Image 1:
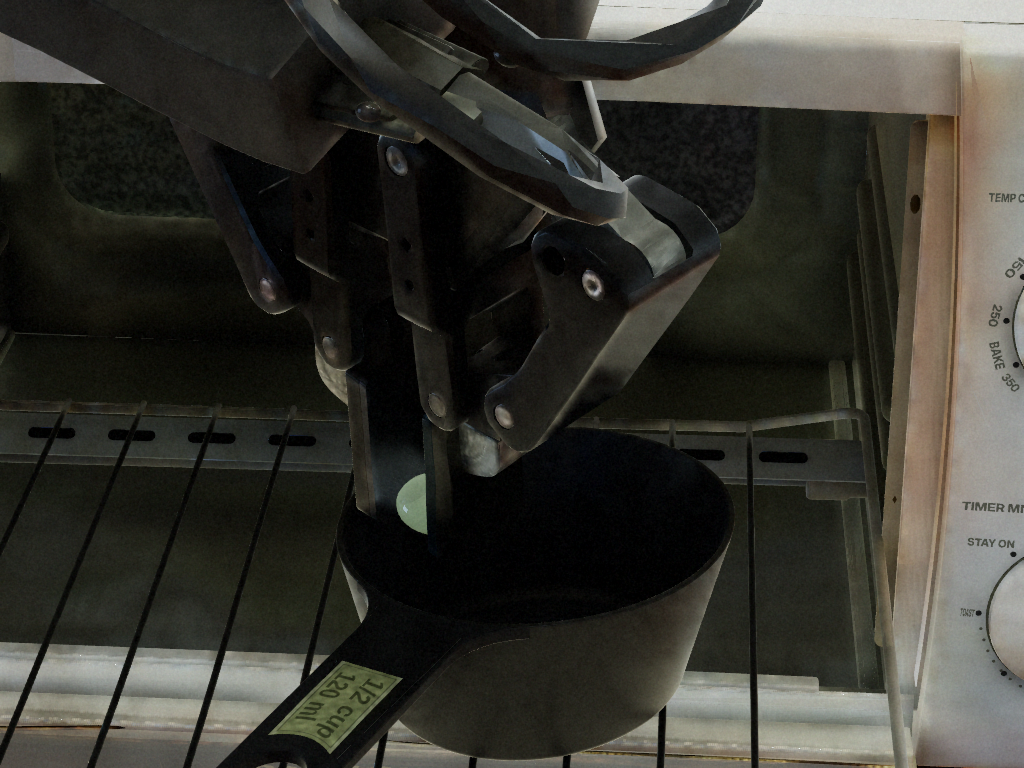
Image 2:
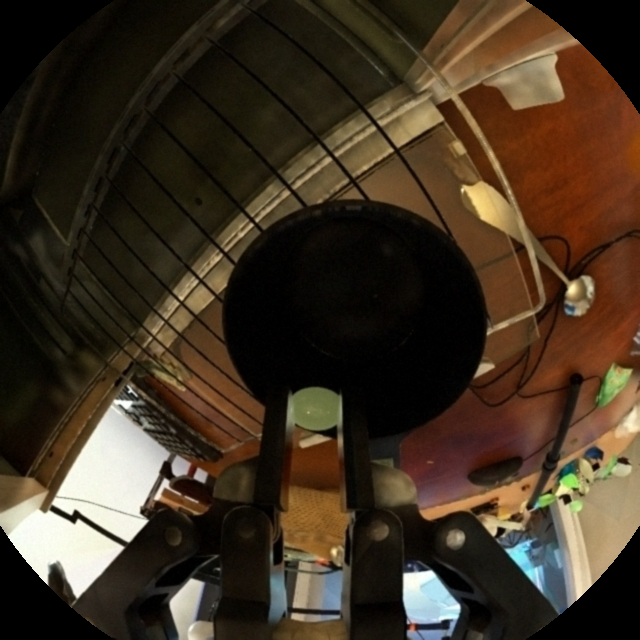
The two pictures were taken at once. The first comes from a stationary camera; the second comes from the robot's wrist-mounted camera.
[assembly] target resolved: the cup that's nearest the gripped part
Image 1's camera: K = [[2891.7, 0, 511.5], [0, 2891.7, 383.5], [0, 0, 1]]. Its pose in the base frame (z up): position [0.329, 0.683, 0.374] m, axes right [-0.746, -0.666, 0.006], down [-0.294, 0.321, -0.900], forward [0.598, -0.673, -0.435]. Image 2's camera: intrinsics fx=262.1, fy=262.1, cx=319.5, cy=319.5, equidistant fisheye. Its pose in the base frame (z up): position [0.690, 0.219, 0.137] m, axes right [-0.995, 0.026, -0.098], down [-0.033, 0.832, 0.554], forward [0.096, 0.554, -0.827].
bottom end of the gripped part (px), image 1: [439, 519]
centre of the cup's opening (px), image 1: [537, 520]
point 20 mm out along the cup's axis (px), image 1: [538, 436]
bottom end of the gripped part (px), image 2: [316, 401]
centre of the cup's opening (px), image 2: [357, 362]
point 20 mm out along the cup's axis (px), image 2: [357, 416]
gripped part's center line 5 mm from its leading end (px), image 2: [316, 412]
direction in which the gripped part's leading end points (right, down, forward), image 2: [0.01, -0.54, 0.84]
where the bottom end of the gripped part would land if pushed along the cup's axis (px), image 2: [317, 396]
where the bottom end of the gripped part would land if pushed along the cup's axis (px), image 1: [439, 529]

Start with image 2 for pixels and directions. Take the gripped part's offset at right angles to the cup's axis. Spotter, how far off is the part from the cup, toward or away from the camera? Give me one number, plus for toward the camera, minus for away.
-17.5 mm

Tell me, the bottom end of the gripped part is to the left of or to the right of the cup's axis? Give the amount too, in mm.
left, 12.2 mm

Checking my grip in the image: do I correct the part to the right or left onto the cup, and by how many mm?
Right, 12.2 mm

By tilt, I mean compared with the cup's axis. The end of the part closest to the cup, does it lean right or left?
It leans left.

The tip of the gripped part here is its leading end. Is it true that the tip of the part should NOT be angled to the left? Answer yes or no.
yes

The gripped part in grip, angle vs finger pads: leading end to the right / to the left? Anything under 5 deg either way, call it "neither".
neither

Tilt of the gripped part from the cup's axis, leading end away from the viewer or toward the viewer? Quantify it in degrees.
away, 1 deg

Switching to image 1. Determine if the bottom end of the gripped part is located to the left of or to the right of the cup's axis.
left

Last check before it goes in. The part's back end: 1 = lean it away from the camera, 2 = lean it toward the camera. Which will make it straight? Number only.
1

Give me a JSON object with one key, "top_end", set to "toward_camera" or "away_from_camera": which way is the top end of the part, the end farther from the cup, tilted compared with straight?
{"top_end": "toward_camera"}

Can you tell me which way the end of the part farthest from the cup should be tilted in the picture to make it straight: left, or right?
Left

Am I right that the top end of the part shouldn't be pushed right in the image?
Yes
